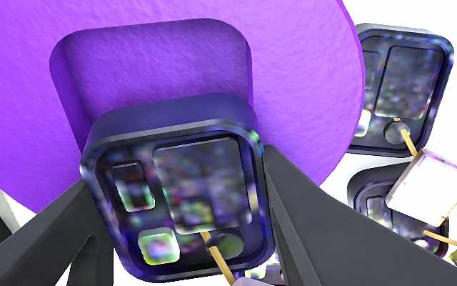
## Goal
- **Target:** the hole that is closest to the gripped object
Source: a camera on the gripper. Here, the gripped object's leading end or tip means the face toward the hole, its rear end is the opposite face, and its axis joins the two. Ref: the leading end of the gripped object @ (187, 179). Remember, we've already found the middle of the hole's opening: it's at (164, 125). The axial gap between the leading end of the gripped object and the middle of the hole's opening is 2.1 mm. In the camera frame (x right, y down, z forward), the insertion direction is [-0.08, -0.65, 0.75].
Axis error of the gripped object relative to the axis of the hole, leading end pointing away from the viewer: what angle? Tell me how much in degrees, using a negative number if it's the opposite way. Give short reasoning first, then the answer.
Leading end at (187, 179)
20 mm back along its center line: (186, 238)
If it were straight, that would be at (187, 243)
The difference has a component of 4.7 px toward the viewer
At about 2.77 px/mm, that's 4.7 / 2.77 = 1.7 mm
Its rear end leans asin(1.7 / 20) = 5° that way, so its leading end points away from the viewer
=> 5
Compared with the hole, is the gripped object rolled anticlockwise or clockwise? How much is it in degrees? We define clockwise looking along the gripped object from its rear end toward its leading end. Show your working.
Across its leading end, its midline runs from (111, 191) to (263, 167)
Matched to the hole, that would run from (109, 186) to (264, 171)
So it's rolled about 4° anticlockwise
=> 4° anticlockwise
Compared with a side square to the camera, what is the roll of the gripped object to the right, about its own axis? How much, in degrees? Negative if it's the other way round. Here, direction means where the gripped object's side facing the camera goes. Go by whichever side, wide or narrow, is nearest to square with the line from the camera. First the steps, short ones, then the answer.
Across its leading end, its midline runs from (111, 191) to (263, 167)
Square to the camera, that would run from (107, 178) to (263, 179)
So it's rolled about 12° to the left
=> -12
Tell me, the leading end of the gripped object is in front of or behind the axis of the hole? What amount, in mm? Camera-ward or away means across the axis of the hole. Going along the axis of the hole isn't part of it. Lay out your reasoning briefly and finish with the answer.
Leading end at (187, 179), hole at (164, 125)
Gap along the axis ≈ 2.1 mm
Pushed straight in, it lands at (187, 173)
Its miss has a component of 47.8 px away from the viewer
Scale that way ≈ 3.0 px/mm
Offset = 47.8 / 3.0 = 15.9 mm
=> 15.9 mm behind
